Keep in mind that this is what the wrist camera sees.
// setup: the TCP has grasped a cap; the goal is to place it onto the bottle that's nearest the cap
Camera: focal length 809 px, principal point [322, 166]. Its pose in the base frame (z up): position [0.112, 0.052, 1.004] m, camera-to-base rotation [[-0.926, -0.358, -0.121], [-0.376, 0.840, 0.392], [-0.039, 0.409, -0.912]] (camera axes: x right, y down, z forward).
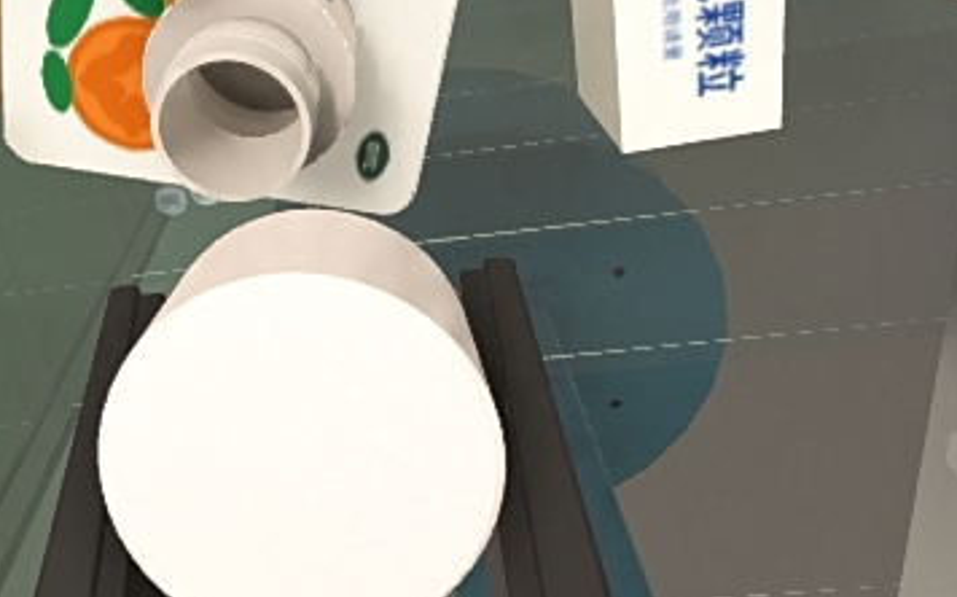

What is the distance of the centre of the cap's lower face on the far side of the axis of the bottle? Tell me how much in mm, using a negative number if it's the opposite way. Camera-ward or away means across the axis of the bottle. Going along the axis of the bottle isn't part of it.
14
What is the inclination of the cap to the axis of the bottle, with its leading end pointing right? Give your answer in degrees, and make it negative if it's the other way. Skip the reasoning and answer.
3.6
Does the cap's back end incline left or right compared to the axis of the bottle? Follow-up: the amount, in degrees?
3.6 deg left
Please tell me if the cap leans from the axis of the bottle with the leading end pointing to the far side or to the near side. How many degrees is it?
12.9 deg to the far side
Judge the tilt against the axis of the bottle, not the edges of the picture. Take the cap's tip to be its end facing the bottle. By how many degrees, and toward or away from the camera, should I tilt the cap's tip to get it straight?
12.9 degrees, toward the camera.
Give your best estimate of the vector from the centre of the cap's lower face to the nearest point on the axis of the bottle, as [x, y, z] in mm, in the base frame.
[20.9, -10.7, 0.0]
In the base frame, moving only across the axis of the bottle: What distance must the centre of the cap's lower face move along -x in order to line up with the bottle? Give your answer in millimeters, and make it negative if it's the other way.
-21
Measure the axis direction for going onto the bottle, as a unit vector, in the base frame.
[0.00, 0.00, -1.00]
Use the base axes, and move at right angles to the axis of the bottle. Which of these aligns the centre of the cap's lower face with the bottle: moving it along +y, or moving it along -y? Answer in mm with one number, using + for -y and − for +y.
11
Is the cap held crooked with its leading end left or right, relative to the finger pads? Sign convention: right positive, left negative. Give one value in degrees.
-0.1
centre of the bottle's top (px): [230, 130]
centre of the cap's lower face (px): [315, 359]
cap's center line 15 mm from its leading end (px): [307, 415]
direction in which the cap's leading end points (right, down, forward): [0.05, -0.19, 0.98]
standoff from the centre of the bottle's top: 36 mm
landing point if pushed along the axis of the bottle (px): [325, 228]
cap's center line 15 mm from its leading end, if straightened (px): [309, 442]
